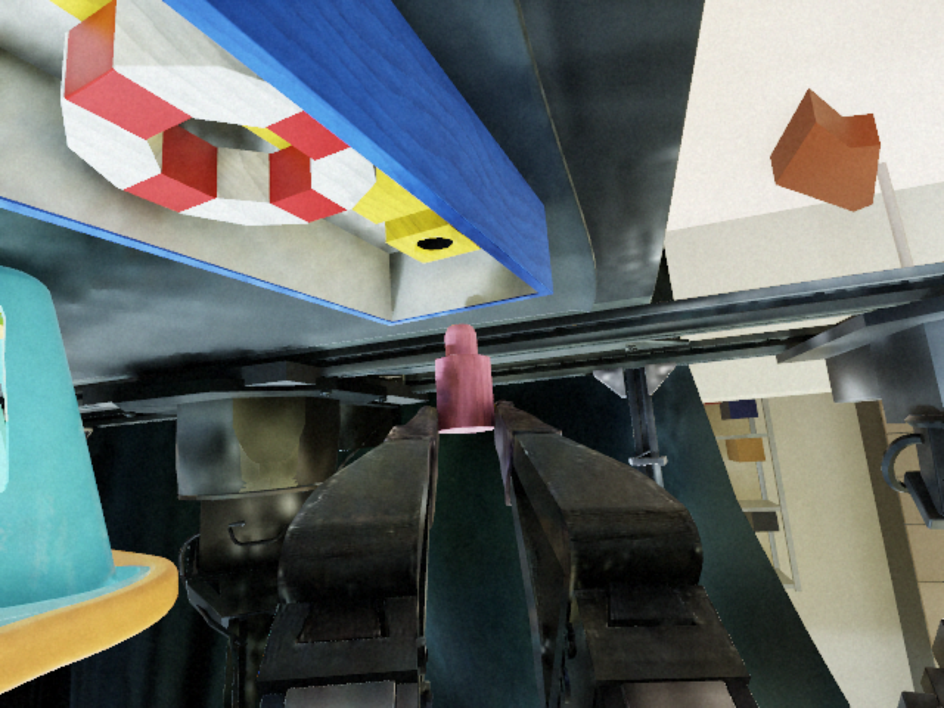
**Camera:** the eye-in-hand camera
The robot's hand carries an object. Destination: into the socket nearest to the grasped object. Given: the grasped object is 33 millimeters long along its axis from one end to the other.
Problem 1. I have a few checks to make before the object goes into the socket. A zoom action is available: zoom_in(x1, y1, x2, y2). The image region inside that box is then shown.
zoom_in(260, 180, 580, 500)
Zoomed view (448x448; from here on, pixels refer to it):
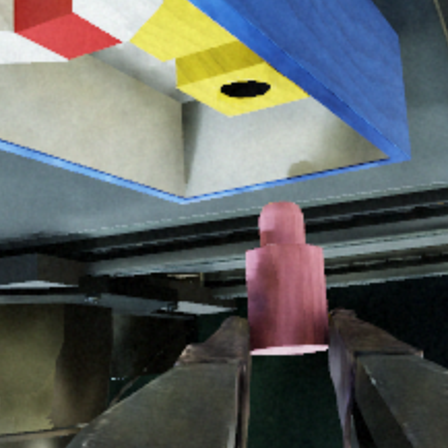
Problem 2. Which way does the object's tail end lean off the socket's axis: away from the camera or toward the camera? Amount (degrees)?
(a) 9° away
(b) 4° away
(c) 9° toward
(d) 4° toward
d
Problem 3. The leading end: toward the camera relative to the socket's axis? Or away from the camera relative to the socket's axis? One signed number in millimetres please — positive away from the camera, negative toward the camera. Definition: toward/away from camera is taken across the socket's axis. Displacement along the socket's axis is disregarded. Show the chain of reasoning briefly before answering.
Leading end at (280, 206), socket at (245, 92)
Gap along the axis ≈ 24.4 mm
Pushed straight in, it lands at (272, 105)
Its miss has a component of 14.2 px away from the camera
Scale that way ≈ 1.66 px/mm
Offset = 14.2 / 1.66 = 8.6 mm
=> +8.6
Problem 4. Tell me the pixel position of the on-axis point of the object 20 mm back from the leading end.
(285, 291)
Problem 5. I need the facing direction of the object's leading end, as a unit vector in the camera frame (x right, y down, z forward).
[-0.07, -0.97, 0.25]
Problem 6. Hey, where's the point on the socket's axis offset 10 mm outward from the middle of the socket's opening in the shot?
(248, 135)
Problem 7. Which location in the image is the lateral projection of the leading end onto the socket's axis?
(252, 199)
